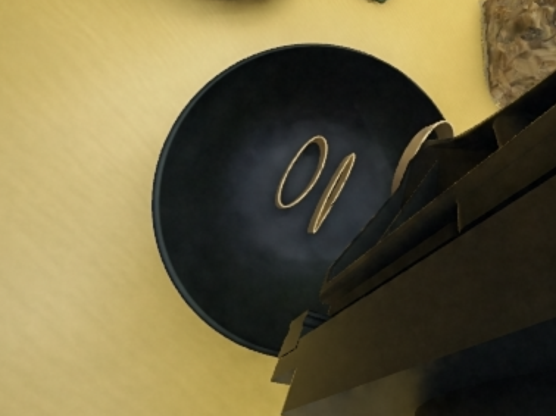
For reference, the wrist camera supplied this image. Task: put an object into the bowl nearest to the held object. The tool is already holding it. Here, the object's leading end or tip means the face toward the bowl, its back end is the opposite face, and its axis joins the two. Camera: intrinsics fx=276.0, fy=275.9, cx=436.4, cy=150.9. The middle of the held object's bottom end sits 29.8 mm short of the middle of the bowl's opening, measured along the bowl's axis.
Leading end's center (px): (416,167)
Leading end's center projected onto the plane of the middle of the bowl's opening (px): (389,174)
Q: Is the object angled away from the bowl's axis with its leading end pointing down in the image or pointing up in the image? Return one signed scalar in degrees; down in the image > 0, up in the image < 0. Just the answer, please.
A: -1
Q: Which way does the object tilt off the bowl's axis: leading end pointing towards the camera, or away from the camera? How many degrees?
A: Away, 6 degrees
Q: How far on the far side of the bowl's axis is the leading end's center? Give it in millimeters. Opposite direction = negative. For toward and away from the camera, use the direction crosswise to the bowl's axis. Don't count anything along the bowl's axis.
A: +19.5
